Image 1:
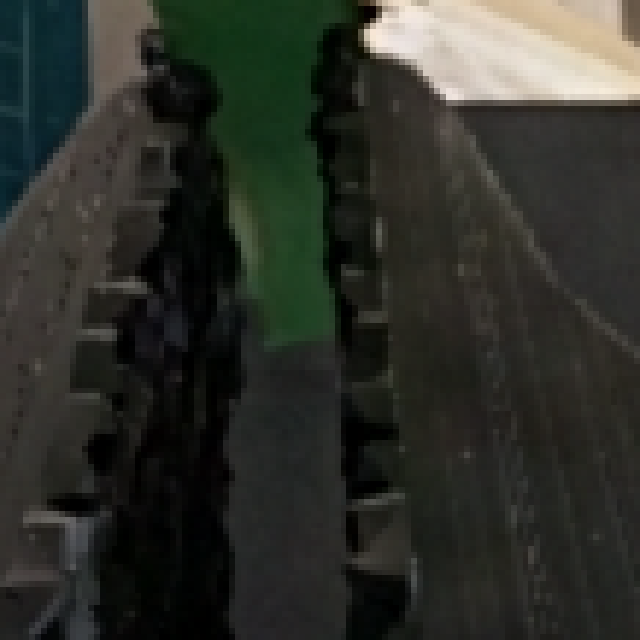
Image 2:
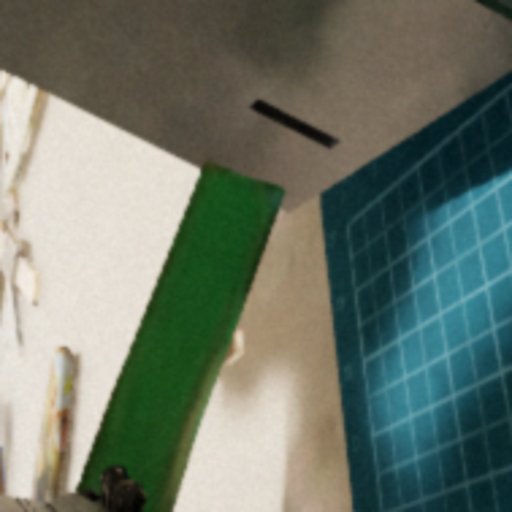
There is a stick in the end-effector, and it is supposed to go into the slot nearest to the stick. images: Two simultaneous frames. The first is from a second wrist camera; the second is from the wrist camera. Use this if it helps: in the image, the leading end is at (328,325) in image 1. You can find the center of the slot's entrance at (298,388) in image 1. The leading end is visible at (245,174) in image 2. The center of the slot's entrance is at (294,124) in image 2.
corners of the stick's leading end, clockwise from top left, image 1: (259,326), (392,299), (398,324), (265,351)
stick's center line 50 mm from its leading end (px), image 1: (280,75)
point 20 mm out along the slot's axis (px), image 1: (280,320)
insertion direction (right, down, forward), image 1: [0.05, 0.29, 0.96]
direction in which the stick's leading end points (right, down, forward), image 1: [0.06, 0.30, 0.95]
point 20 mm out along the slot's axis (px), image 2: (236,286)
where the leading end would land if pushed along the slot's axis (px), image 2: (264,122)
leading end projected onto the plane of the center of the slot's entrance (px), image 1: (333,348)
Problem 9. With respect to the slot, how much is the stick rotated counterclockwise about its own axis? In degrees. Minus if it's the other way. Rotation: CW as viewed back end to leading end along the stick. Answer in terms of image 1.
11
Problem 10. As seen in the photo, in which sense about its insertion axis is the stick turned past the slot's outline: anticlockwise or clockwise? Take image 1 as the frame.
anticlockwise
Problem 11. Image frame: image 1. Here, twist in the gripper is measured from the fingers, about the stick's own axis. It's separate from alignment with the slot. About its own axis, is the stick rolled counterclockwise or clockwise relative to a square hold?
counterclockwise
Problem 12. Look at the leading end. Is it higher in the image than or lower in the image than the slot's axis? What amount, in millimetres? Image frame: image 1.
higher, 3 mm
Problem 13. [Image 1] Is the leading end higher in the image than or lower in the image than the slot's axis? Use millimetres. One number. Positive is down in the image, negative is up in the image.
-3
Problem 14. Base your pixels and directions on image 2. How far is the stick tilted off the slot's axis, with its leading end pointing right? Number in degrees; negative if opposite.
0
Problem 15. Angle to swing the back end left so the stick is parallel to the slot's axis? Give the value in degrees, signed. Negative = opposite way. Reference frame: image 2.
0
